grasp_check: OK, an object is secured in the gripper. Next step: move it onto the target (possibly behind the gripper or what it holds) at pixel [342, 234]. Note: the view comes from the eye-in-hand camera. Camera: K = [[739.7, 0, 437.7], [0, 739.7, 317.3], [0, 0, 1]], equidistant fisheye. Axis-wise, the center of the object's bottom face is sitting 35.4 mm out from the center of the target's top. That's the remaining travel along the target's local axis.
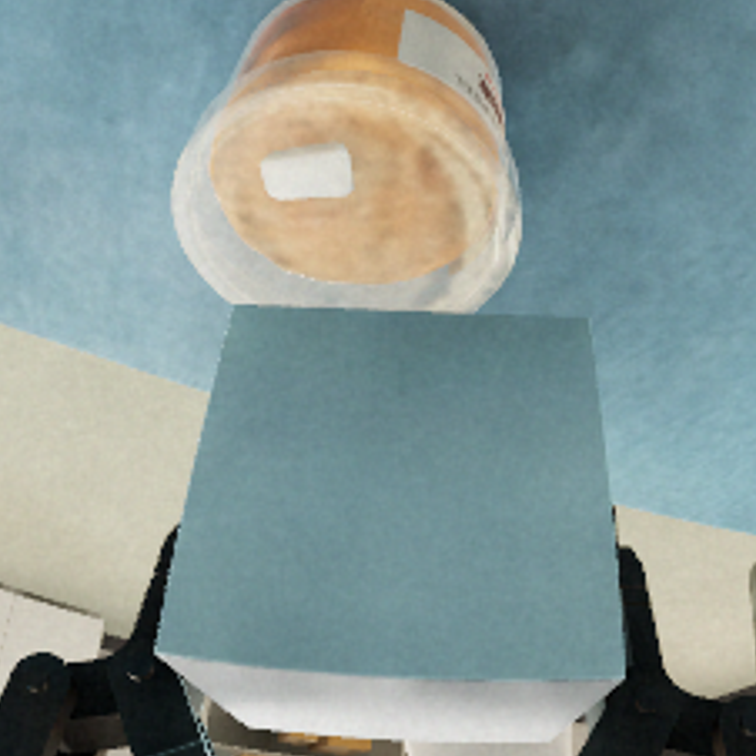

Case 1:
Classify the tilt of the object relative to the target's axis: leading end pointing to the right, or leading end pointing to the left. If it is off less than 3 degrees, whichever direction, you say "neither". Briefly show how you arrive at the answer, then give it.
Leading end at (410, 409)
50 mm back along its center line: (398, 620)
If it were straight, that would be at (397, 620)
The difference has a component of 0.7 px to the right
At about 5.14 px/mm, that's 0.7 / 5.14 = 0.1 mm
Its back end leans asin(0.1 / 50) = 0° that way
Answer: neither
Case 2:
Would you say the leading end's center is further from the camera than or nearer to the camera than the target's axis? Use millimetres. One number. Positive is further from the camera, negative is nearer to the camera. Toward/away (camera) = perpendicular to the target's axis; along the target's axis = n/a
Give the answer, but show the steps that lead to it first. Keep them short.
Leading end at (410, 409), target at (342, 234)
Gap along the axis ≈ 35.4 mm
Pushed straight on, it lands at (418, 295)
Its miss has a component of 51.1 px further from the camera
Scale that way ≈ 2.82 px/mm
Offset = 51.1 / 2.82 = 18.1 mm
Answer: 18.1
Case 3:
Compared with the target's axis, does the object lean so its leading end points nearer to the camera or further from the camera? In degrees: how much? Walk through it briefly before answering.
If it were straight, the object would be seen about 56° from end-on
It's seen about 57° from end-on
Its back end leans 57 - 56 = 1° further from the camera, so its leading end points nearer to the camera
Answer: 1 degree nearer
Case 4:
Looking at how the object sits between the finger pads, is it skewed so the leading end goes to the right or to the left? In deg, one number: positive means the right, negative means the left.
0
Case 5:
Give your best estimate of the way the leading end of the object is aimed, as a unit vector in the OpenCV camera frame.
[0.03, -0.76, 0.65]
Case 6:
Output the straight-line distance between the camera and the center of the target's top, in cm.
17.8 cm
